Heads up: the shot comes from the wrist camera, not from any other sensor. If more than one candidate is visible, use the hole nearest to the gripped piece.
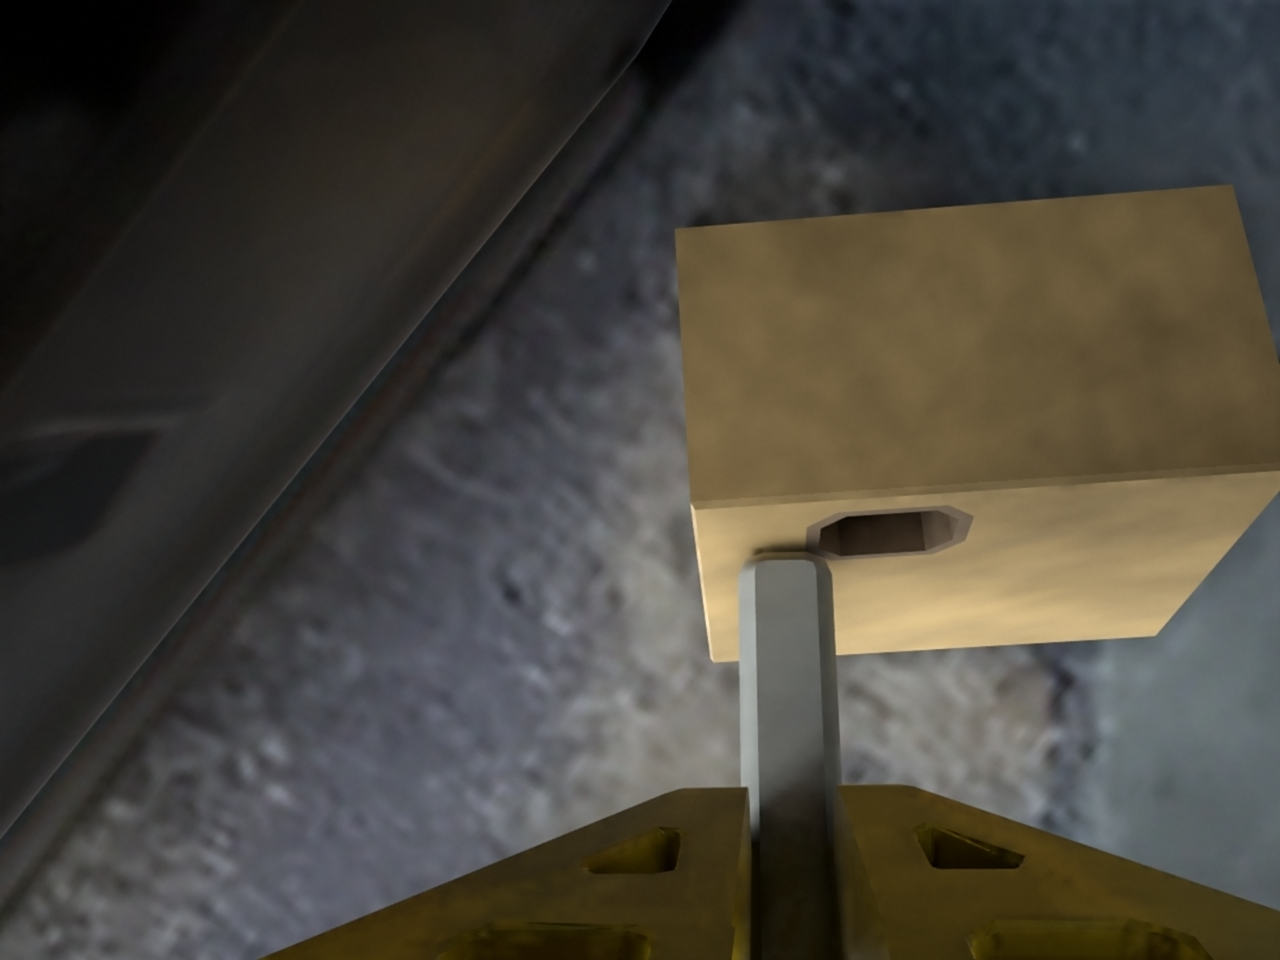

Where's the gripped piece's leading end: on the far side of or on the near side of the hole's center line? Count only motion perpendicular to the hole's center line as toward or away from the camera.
far side
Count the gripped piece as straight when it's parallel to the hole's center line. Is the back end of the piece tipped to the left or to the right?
left
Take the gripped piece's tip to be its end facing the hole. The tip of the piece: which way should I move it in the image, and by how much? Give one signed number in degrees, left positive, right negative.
3°
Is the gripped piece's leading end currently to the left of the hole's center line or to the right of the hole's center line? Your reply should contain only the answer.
left
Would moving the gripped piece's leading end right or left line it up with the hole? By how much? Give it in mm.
8.1 mm right
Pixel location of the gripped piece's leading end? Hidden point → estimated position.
(784, 559)
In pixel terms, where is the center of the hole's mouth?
(887, 534)
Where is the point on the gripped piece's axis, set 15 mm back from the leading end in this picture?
(789, 745)
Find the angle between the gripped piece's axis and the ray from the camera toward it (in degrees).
66
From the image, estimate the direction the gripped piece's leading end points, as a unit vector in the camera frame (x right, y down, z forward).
[0.02, -0.88, 0.47]
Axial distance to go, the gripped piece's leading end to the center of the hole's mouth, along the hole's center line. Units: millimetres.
0.5 mm
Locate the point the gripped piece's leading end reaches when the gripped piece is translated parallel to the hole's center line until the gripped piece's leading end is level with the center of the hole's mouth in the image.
(783, 553)
